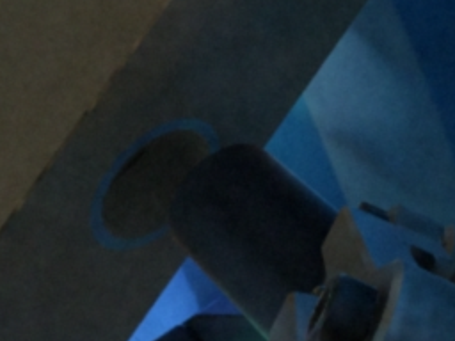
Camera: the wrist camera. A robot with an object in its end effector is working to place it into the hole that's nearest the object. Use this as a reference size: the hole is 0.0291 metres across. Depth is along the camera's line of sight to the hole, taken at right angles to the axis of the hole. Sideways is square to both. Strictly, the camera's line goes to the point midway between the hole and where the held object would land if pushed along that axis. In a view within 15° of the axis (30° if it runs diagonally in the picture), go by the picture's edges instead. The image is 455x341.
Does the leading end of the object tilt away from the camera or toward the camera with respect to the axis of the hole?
Away
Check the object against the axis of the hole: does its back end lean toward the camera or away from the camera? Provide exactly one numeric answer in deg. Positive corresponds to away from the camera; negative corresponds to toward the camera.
-11
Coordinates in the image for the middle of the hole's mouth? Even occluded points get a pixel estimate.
(158, 184)
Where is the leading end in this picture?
(225, 198)
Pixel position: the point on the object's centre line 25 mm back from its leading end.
(293, 263)
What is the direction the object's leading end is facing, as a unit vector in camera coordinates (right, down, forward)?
[-0.67, -0.41, 0.62]
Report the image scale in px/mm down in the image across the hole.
4.6
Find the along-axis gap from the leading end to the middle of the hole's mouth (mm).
18 mm
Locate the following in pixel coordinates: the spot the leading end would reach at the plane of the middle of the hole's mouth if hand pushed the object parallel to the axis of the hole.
(171, 153)
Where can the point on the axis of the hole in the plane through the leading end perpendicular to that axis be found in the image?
(210, 230)
